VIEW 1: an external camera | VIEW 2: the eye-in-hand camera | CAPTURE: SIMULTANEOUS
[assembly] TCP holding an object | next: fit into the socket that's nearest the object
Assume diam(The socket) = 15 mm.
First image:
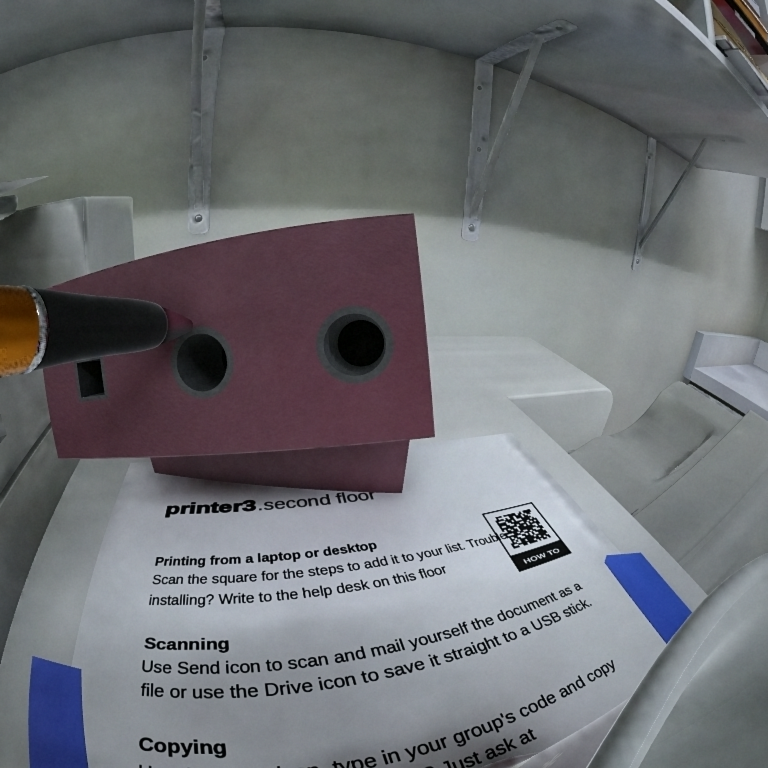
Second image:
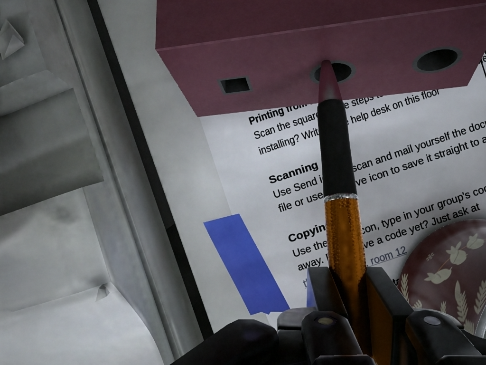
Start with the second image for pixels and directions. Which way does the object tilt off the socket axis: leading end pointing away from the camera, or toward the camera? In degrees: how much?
Toward, 1.4°

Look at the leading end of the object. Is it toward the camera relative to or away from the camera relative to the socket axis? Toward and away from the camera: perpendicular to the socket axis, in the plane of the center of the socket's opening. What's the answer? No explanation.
Toward

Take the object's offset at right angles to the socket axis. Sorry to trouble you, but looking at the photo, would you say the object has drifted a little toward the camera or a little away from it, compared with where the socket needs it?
toward

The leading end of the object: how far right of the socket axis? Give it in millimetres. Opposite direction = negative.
-2.1
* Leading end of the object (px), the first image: (187, 325)
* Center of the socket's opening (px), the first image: (201, 362)
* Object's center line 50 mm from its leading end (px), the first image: (44, 328)
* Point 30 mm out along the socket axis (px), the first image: (135, 373)
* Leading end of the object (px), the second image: (325, 62)
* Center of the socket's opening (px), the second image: (332, 73)
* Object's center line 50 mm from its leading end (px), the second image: (338, 185)
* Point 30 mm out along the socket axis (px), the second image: (339, 141)
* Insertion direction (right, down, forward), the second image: [-0.03, -0.95, 0.32]
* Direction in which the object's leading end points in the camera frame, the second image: [-0.04, -0.95, 0.30]
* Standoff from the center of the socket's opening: 0.6 mm
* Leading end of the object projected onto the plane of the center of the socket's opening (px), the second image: (325, 60)
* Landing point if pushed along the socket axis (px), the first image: (188, 325)

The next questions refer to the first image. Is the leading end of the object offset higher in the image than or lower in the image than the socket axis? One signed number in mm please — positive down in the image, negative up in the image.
-9.8

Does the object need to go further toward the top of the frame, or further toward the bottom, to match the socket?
Further toward the bottom

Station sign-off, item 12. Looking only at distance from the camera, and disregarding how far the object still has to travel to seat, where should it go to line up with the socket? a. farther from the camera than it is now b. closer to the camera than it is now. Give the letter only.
b
